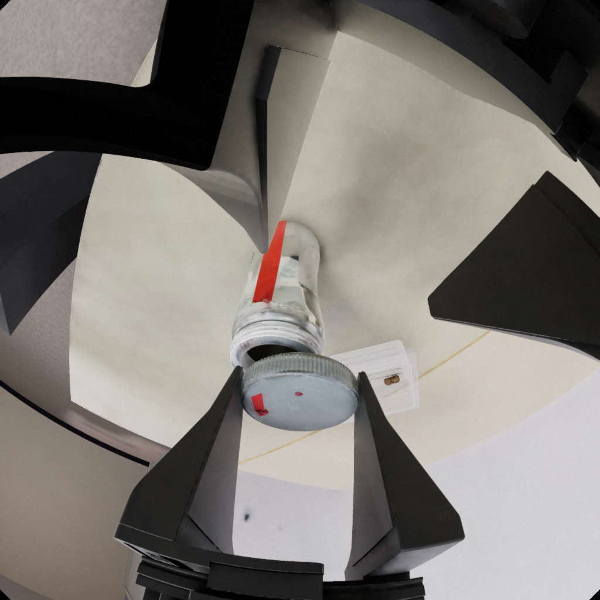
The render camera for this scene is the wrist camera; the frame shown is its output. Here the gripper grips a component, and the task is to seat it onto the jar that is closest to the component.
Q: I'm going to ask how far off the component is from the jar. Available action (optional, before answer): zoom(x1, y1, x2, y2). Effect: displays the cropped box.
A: zoom(170, 220, 430, 480)
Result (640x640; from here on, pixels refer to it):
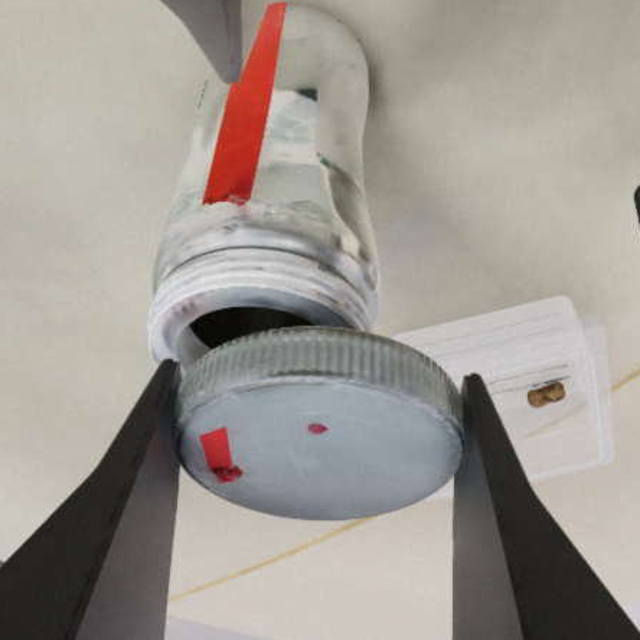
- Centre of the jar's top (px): (257, 359)
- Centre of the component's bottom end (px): (319, 414)
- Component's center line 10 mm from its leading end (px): (317, 460)
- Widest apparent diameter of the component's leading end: 283 px
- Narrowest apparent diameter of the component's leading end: 156 px
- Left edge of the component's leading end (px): (178, 401)
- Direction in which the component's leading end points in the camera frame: [0.03, -0.63, 0.77]
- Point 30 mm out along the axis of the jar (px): (243, 493)
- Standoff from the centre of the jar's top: 14 mm
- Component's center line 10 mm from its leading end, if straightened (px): (317, 461)
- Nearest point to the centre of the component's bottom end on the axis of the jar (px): (250, 418)
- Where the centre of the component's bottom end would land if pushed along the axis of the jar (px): (321, 354)
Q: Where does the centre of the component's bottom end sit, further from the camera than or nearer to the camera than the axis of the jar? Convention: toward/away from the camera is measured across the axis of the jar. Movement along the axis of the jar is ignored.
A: Nearer
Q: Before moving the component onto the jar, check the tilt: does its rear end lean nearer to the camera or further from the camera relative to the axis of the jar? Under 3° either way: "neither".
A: neither
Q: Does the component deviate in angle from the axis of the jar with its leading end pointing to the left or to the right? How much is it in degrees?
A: 0.4° right
